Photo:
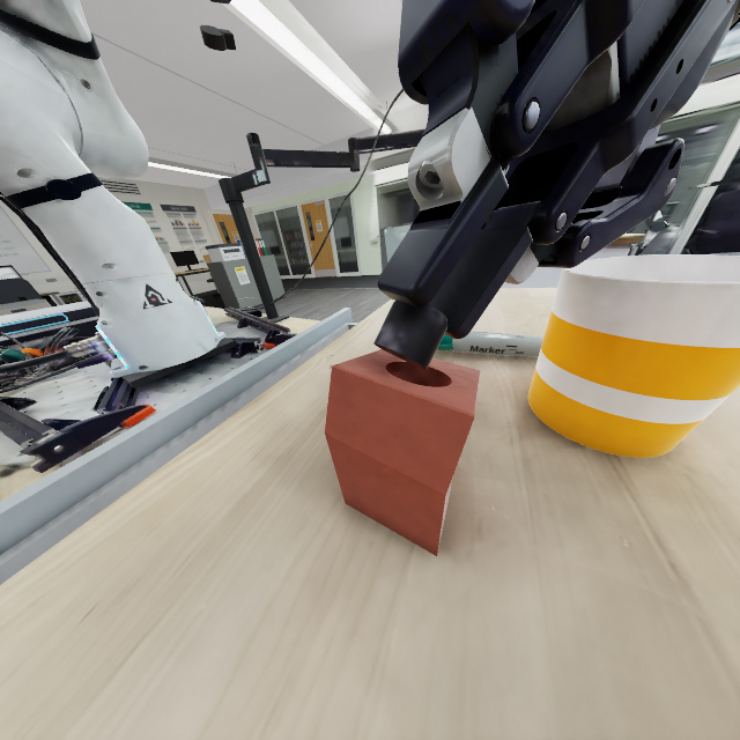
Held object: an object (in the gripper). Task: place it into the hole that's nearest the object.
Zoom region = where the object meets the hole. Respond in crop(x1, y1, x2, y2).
crop(290, 240, 510, 460)
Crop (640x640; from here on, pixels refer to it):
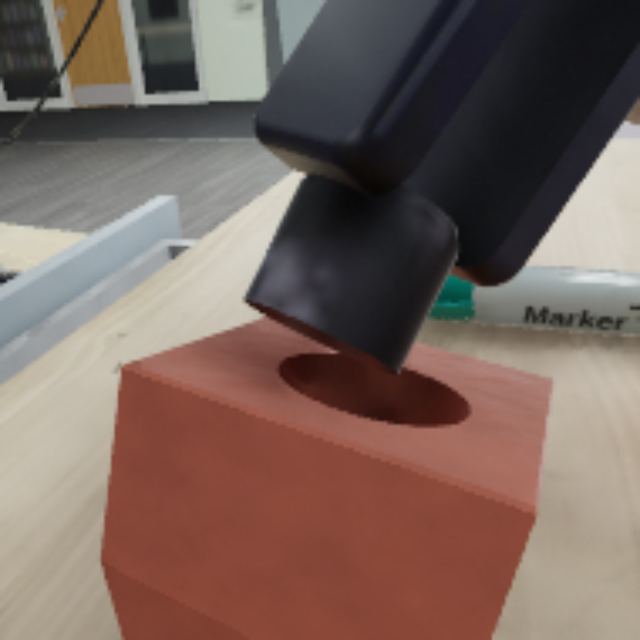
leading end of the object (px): (319, 337)
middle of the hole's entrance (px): (372, 385)
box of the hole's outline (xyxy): [278, 352, 471, 427]
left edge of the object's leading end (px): (242, 300)
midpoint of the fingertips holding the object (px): (377, 210)
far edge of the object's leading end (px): (316, 342)
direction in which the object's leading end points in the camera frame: [-0.44, 0.90, 0.04]
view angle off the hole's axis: 72.7°
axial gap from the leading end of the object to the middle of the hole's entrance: 5.0 mm
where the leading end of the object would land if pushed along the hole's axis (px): (310, 376)

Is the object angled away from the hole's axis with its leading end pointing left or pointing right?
left

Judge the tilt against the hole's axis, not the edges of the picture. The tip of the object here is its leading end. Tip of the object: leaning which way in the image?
Left

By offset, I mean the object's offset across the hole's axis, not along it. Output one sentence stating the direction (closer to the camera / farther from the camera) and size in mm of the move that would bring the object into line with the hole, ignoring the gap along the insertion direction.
Move it 2.2 mm farther from the camera.

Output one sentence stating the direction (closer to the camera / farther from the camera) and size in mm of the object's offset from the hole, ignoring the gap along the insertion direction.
The object is 2.2 mm closer to the camera.

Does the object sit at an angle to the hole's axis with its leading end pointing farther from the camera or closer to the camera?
closer

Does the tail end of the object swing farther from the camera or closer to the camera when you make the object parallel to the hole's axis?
closer
